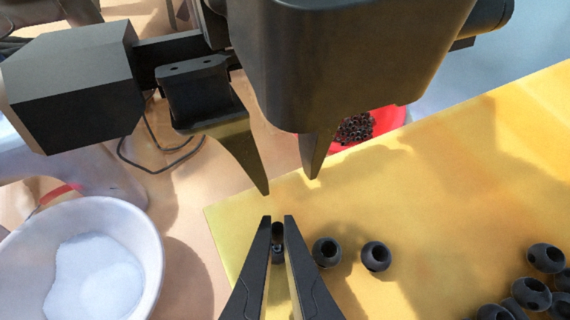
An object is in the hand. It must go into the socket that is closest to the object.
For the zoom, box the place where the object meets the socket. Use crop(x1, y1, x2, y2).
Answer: crop(220, 190, 320, 290)
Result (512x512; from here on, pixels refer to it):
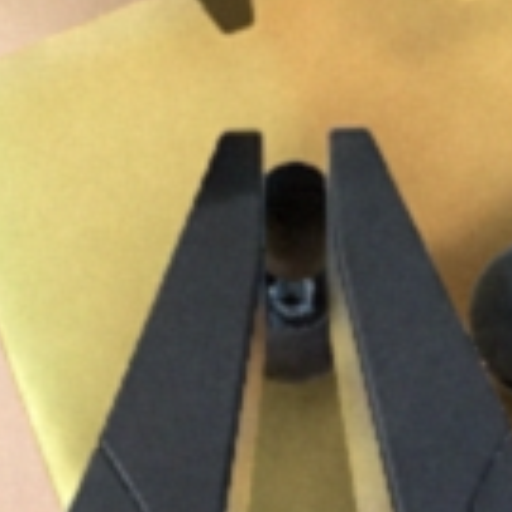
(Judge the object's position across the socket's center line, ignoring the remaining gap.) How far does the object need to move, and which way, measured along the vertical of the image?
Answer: 1.8 mm toward the bottom
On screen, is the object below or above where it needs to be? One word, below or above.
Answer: above
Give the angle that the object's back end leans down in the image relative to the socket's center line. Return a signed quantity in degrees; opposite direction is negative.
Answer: -12
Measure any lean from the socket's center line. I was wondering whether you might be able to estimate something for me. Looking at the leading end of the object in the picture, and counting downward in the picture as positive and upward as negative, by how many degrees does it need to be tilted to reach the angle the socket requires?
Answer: -12°
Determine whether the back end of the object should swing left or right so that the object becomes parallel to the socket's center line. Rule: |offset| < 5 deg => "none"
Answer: none
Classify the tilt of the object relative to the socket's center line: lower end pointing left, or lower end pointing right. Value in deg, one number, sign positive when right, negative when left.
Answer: 1
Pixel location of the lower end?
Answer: (294, 251)
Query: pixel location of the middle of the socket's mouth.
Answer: (293, 286)
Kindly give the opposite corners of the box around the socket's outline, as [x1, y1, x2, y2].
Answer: [251, 245, 333, 328]
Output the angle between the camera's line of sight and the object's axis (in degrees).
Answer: 27 deg
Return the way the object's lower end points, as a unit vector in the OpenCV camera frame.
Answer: [-0.02, 0.67, 0.74]
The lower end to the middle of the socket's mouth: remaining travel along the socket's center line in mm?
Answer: Hard to tell when looking along the axis: about 3 to 21 mm. A look from the side would settle it.
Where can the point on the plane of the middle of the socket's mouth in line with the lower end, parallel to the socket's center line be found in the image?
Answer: (293, 269)
